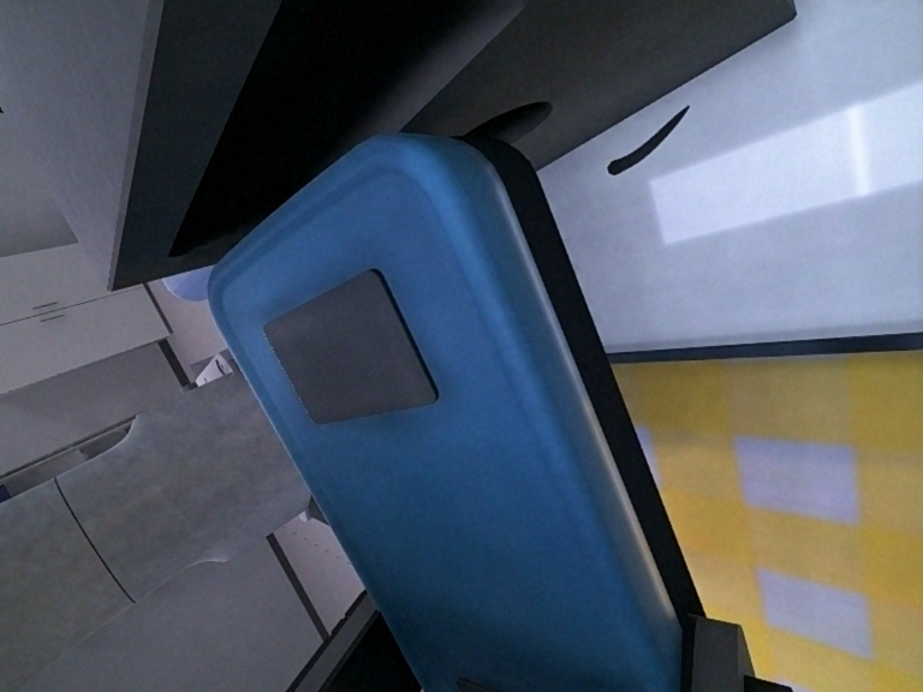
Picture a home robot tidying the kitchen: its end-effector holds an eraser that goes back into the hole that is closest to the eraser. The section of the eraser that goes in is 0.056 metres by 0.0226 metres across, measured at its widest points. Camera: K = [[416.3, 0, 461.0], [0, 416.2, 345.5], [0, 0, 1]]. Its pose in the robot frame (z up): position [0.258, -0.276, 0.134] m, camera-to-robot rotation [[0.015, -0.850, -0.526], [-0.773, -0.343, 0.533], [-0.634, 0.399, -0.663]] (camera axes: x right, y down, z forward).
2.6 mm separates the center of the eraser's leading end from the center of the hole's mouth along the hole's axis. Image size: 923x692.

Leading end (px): (329, 203)
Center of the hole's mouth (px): (303, 161)
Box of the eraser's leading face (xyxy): [198, 117, 483, 271]
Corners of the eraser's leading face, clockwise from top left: (198, 271), (374, 117), (483, 123), (307, 243)
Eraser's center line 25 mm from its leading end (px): (401, 351)
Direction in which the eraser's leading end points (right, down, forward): [-0.40, -0.90, -0.19]
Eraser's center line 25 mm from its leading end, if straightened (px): (400, 353)
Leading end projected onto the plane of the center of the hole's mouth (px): (321, 186)

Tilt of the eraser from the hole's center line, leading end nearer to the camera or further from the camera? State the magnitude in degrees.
1° nearer

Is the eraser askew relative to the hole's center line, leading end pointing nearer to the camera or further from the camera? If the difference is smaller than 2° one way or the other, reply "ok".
ok

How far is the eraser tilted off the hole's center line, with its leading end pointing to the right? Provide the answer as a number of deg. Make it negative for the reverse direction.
-1

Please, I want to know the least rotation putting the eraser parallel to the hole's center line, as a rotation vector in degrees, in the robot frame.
[-1, 1, 1]

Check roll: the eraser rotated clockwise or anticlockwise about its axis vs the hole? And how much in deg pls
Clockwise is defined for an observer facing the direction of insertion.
9° clockwise

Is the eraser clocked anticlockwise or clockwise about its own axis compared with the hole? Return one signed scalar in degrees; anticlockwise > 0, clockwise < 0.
-9

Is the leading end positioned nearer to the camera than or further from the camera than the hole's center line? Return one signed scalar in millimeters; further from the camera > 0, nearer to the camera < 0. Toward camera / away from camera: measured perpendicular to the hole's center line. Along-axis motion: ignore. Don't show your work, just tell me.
12

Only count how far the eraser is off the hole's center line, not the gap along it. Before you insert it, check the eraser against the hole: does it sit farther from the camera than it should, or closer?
Farther

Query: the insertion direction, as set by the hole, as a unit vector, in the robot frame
[0.85, 0.53, 0.00]
